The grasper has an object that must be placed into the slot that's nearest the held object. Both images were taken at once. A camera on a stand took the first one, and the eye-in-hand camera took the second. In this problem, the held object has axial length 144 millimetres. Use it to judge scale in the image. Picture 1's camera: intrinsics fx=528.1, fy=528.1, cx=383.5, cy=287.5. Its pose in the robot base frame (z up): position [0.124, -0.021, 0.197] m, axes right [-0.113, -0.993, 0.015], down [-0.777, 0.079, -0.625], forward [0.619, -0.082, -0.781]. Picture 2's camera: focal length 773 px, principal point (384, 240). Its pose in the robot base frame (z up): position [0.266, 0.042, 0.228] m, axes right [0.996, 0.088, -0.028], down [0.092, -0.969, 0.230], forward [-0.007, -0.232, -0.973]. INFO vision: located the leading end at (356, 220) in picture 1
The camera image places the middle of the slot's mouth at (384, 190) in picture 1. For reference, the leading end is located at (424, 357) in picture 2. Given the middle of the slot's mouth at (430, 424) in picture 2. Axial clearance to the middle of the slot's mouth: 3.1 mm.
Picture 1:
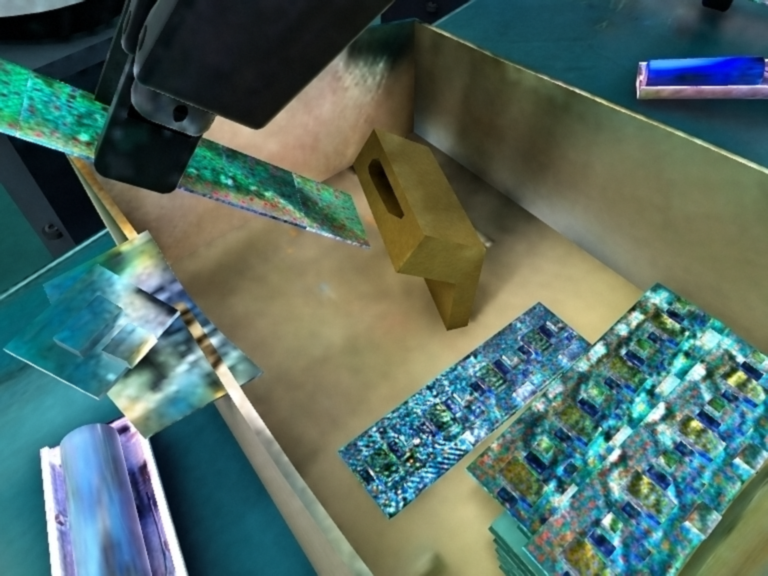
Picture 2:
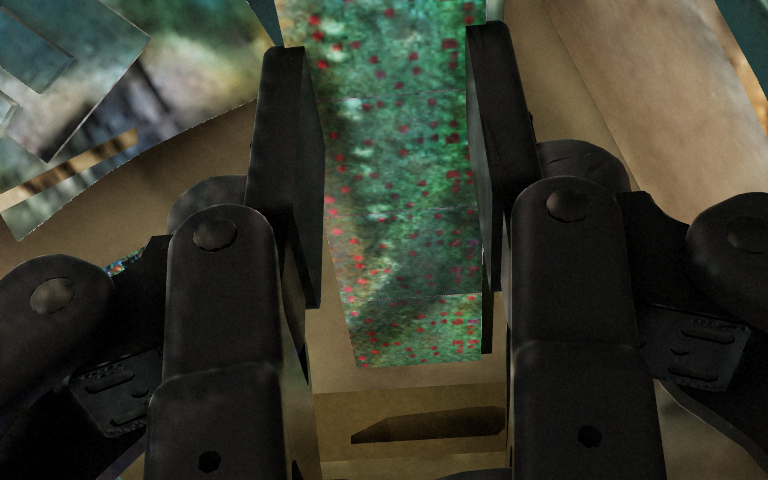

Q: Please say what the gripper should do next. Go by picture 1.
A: Tilt the object's rear end 5 deg down in the image and 4 deg away from the camera, pivoting on its leading end. Shift the object 14.4 mm up in the image and 9.5 mm toward the camera. Then push it straight in.
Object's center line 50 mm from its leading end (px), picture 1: (241, 180)
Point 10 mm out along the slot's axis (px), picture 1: (362, 183)
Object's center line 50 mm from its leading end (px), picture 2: (411, 226)
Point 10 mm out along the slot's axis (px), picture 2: (427, 399)
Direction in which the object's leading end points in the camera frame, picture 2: [0.09, 0.64, 0.76]
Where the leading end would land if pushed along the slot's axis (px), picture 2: (424, 365)
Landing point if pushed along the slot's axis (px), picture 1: (363, 222)
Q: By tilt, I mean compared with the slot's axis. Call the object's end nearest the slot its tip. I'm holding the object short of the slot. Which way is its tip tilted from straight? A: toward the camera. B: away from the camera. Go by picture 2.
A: B
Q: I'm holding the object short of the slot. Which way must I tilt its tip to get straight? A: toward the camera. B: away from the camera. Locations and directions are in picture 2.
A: A
